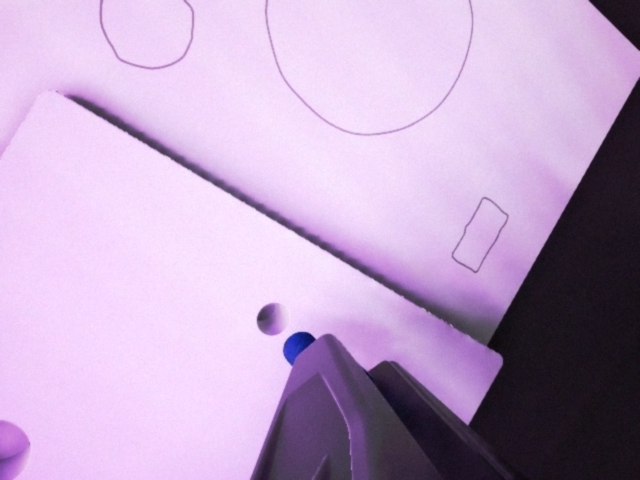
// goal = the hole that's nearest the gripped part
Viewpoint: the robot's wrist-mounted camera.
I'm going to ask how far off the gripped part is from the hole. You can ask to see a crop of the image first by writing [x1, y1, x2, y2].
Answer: [220, 290, 340, 410]
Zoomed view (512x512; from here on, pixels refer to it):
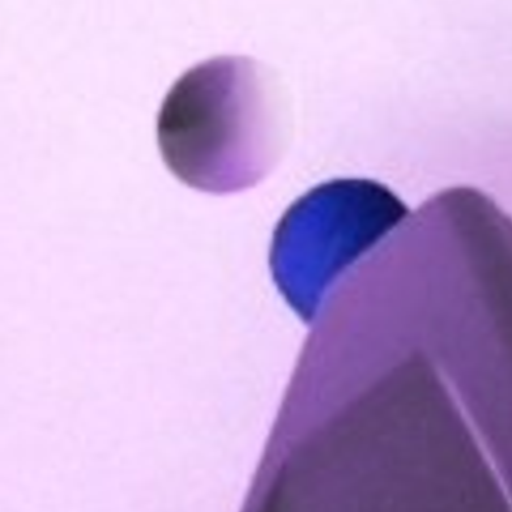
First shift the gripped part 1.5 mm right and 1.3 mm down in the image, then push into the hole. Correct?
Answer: Yes. It's already straight, so go ahead.
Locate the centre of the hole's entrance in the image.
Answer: [229, 124]
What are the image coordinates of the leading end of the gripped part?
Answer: [338, 245]
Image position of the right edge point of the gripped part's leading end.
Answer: [409, 236]
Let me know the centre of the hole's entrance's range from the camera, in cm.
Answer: 16.7 cm
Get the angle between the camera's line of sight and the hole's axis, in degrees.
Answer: 23 degrees
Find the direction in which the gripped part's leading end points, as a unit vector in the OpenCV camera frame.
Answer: [-0.34, -0.17, 0.93]
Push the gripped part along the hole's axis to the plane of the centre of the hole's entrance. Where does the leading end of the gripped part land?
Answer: [205, 107]
